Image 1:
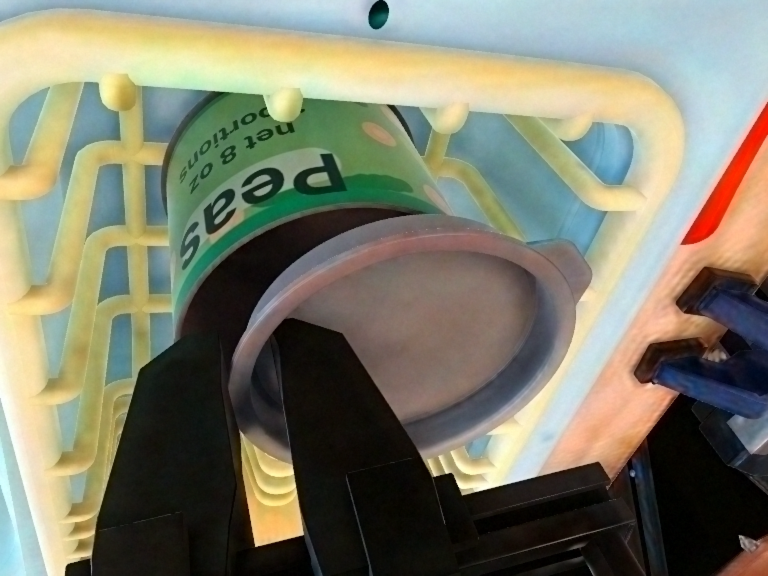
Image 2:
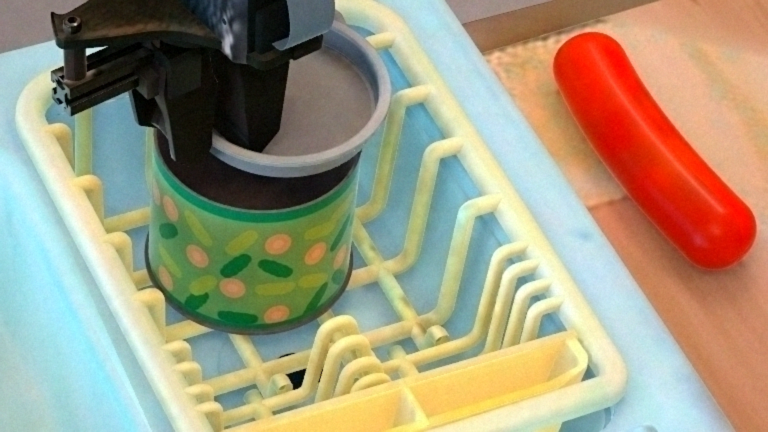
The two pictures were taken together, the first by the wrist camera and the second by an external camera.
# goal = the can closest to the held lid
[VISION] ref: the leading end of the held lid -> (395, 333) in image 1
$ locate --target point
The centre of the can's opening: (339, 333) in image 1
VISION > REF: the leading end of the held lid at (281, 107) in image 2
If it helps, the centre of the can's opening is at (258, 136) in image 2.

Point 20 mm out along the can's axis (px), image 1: (363, 412)
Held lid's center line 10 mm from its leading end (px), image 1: (409, 372)
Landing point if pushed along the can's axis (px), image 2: (280, 119)
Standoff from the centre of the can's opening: 5.2 mm
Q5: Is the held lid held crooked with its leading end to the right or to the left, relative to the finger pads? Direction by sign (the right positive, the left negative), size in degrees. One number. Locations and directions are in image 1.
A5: 1
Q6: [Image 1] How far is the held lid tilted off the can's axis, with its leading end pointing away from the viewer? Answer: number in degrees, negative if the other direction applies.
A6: -1
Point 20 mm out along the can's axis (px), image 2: (261, 90)
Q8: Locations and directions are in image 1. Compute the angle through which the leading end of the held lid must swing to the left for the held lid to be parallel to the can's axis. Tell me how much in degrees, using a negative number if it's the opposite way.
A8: 1
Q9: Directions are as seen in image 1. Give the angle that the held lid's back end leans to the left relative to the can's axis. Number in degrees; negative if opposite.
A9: 1
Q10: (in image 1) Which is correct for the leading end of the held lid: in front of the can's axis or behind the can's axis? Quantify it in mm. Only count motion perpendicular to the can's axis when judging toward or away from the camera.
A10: In front, 0.3 mm
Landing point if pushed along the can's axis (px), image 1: (388, 315)
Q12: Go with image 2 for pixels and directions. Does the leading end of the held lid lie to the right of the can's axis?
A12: Yes
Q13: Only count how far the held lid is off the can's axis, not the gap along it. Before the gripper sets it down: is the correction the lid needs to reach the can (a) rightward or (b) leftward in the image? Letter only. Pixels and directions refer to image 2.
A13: b
